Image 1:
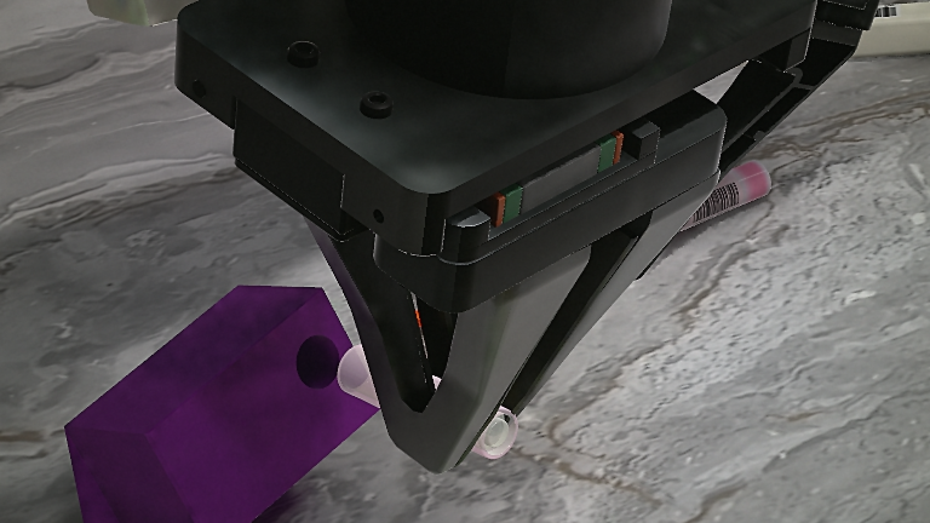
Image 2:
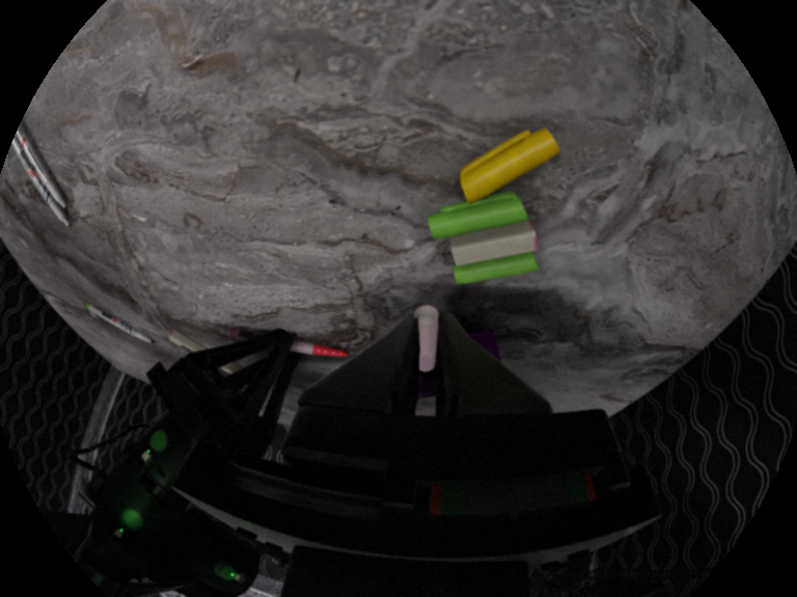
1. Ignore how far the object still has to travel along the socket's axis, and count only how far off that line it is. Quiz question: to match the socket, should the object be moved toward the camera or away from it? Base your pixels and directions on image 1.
Toward it

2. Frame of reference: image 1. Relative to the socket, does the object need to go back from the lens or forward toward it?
Forward toward the lens, 3.2 mm.

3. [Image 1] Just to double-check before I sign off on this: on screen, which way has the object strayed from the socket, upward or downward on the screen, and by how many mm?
Downward, 0.8 mm

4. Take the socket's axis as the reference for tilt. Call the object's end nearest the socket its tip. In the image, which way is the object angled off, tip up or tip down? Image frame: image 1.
Tip up

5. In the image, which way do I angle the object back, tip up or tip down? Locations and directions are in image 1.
Tip down

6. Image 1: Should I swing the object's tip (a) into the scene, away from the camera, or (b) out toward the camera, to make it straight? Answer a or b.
a
